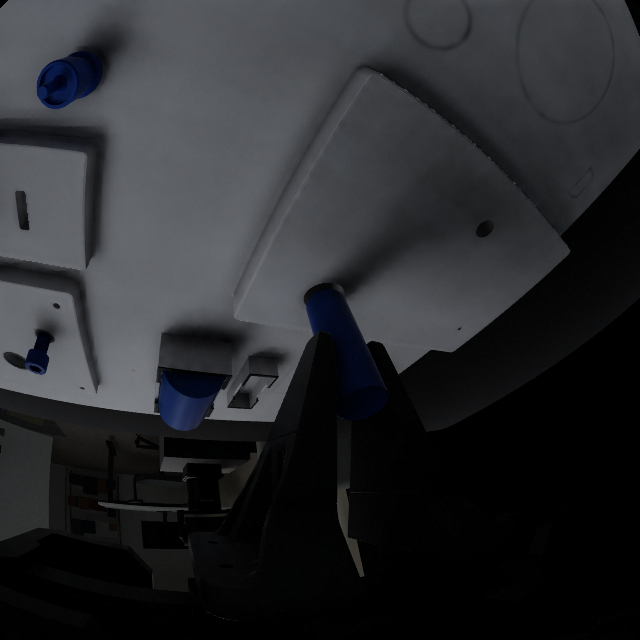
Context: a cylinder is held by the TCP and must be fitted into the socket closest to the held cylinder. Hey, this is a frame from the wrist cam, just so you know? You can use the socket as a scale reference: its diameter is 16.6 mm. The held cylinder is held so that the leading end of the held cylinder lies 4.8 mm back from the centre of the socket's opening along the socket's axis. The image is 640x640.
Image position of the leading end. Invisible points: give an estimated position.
[325, 305]
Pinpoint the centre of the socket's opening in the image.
[324, 297]
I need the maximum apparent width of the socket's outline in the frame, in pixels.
41
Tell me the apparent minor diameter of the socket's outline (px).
25
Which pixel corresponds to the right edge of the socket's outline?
[344, 291]
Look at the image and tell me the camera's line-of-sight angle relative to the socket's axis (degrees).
51.0
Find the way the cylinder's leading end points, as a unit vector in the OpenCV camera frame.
[-0.20, -0.61, 0.77]
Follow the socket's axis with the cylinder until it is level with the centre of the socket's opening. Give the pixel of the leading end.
[323, 296]
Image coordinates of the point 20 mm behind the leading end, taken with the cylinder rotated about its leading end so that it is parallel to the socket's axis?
[336, 347]
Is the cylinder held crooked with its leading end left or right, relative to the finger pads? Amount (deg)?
0.1 degrees left
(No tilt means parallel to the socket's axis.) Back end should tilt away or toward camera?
away
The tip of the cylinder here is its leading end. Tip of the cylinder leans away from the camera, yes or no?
Yes
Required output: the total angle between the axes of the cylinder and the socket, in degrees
15.6
